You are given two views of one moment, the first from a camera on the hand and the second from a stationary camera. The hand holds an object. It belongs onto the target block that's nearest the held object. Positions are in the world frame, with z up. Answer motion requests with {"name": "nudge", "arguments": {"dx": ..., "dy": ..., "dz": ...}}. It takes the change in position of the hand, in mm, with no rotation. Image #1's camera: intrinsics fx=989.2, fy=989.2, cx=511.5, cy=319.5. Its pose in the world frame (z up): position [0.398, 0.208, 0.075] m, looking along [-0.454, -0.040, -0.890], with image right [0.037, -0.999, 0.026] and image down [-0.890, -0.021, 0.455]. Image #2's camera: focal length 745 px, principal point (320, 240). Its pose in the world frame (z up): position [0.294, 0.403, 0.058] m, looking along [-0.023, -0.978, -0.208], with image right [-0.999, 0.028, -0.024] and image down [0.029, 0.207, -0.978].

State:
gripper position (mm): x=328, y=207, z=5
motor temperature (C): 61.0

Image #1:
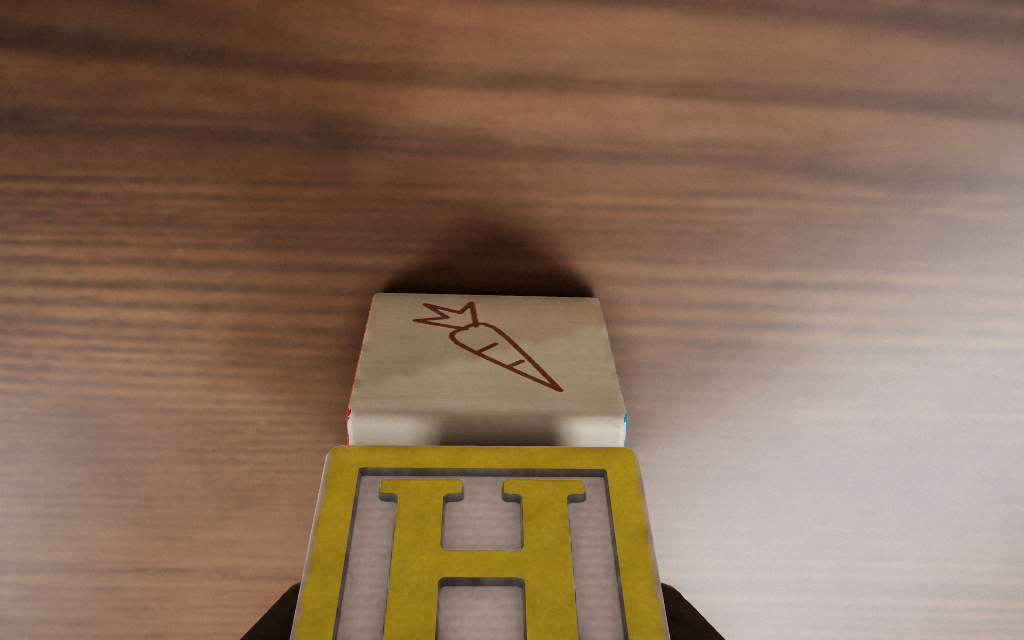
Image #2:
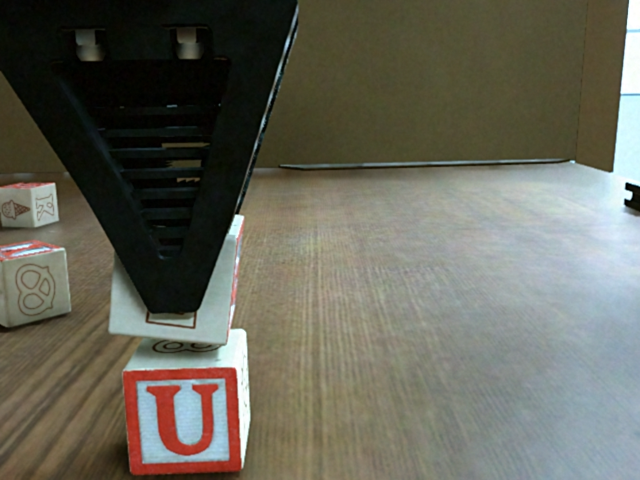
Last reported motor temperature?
61.0 C
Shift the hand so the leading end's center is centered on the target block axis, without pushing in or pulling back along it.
{"name": "nudge", "arguments": {"dx": -3, "dy": 0, "dz": 0}}
